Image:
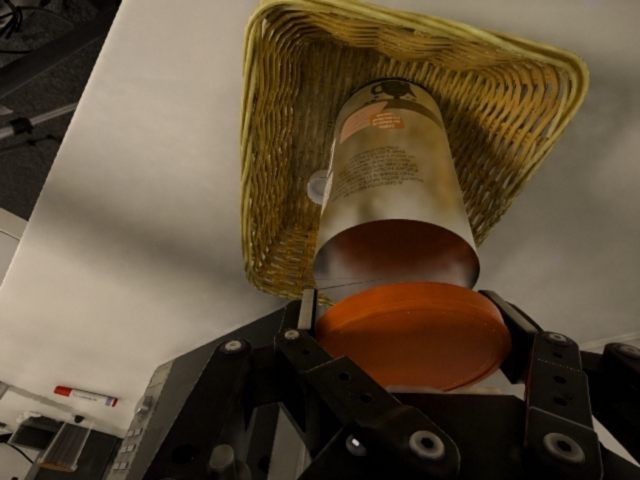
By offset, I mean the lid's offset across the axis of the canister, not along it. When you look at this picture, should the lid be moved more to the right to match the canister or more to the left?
left
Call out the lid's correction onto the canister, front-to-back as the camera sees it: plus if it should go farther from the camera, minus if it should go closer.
-7.9 mm
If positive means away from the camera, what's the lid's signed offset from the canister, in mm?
+7.9 mm
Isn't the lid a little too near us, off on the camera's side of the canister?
No
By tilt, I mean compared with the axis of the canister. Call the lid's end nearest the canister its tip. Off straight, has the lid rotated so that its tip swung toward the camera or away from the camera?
Away from the camera
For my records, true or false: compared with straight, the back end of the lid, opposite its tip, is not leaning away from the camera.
True
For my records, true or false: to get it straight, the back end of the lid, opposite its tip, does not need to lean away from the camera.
False
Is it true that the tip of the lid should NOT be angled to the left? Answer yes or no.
yes
